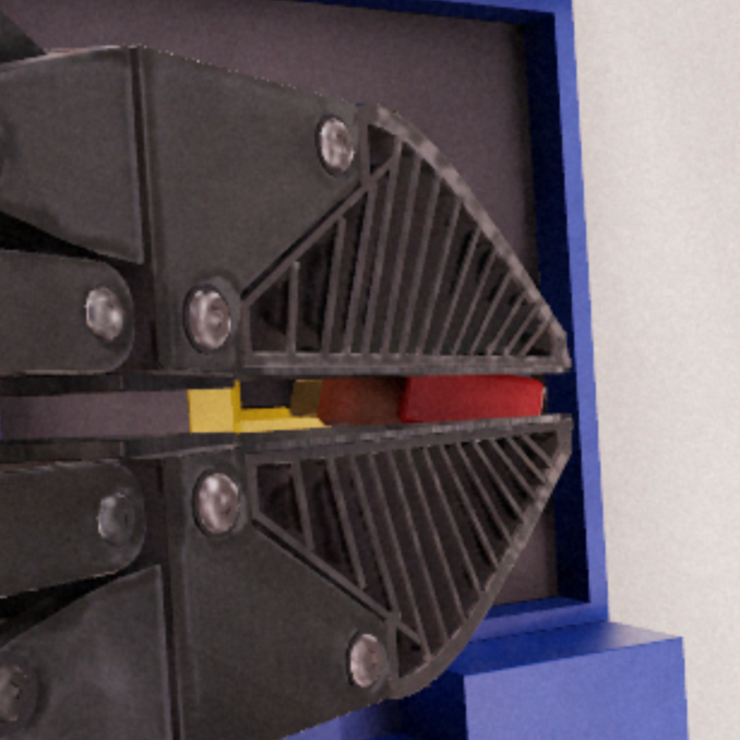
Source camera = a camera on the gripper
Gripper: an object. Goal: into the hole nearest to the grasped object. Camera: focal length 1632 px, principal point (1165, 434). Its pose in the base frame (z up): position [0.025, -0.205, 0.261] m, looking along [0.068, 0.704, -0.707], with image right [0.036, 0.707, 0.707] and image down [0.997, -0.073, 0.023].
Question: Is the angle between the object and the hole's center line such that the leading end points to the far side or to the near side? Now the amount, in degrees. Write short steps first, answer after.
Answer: Leading end at (337, 404)
30 mm back along its center line: (432, 402)
If it were straight, that would be at (427, 407)
The difference has a component of 4.1 px to the far side
At about 8.85 px/mm, that's 4.1 / 8.85 = 0.5 mm
Its rear end leans asin(0.5 / 30) = 1° that way, so its leading end points to the near side
So: near side, 1°

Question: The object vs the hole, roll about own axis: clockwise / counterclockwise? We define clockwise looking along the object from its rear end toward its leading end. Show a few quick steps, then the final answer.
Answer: Across its leading end, its midline runs from (335, 421) to (340, 387)
Matched to the hole, that would run from (339, 421) to (336, 387)
So it's rolled about 13° clockwise
So: clockwise

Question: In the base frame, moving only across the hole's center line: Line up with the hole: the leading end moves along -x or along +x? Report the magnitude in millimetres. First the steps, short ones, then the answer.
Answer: Move toward the bottom of the picture ≈ -2.4 mm, along [1.00, -0.07, 0.00]
Move to the far side ≈ -0.3 mm, along [0.07, 1.00, 0.00]
x: -2.4 × 1.0 + -0.3 × 0.07 = -2.4 mm
So: -x, 2.4 mm

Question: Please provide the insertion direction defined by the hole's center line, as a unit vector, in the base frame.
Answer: [0.00, 0.00, -1.00]

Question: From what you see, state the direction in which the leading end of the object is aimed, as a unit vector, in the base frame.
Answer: [0.02, -0.02, -1.00]

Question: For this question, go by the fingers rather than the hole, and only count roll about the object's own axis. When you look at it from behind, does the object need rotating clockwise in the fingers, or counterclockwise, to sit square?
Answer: counterclockwise

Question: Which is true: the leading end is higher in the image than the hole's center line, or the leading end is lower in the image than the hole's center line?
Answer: lower

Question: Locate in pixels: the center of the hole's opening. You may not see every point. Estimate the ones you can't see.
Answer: (295, 385)

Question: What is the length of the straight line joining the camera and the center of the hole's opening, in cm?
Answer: 25.1 cm

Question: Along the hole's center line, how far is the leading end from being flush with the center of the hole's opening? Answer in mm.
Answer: 15.8 mm

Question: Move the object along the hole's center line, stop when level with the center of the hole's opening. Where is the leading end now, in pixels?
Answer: (297, 403)
